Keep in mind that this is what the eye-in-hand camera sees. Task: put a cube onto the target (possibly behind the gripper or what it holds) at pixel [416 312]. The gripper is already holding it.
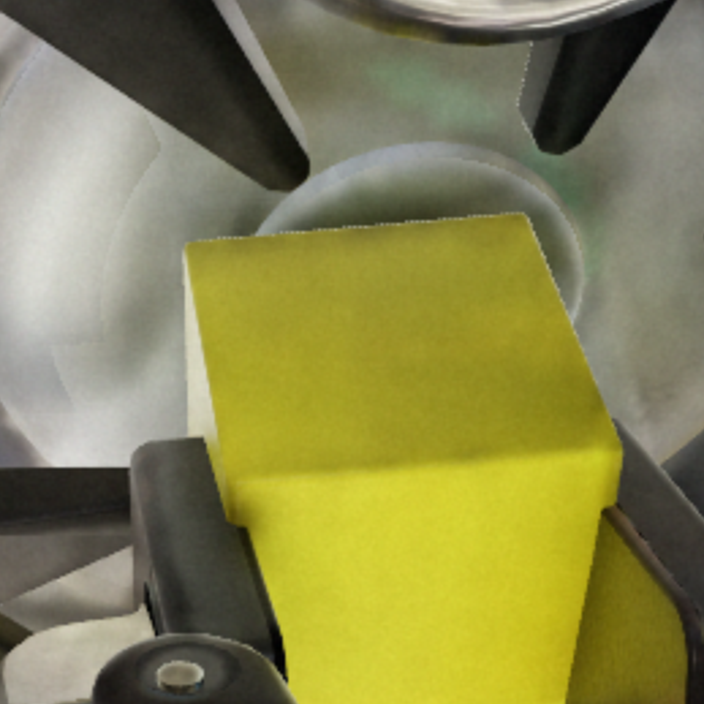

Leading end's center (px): (350, 354)
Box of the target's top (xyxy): [251, 174, 582, 437]
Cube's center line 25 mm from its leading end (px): (407, 563)
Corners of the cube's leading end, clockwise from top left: (182, 238), (527, 208), (502, 458), (189, 487)
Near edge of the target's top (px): (378, 182)
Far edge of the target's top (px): (450, 430)
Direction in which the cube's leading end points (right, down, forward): [-0.07, -0.59, 0.80]

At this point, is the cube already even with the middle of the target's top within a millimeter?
Yes
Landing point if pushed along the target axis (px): (348, 347)
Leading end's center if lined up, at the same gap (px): (418, 318)

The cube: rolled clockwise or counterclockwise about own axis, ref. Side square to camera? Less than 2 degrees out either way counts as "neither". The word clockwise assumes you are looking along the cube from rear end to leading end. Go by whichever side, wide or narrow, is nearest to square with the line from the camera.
Clockwise

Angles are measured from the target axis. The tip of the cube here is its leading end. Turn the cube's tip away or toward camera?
away

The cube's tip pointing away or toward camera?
toward

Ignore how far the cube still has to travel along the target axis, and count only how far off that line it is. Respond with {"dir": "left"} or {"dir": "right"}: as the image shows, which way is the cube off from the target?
{"dir": "left"}

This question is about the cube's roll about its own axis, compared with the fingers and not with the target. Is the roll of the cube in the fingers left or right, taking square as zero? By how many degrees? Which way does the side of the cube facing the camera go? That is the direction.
Left, 3 degrees

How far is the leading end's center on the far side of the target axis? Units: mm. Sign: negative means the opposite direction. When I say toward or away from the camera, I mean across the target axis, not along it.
2

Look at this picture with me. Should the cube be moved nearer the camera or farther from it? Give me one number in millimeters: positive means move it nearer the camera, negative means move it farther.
+2 mm
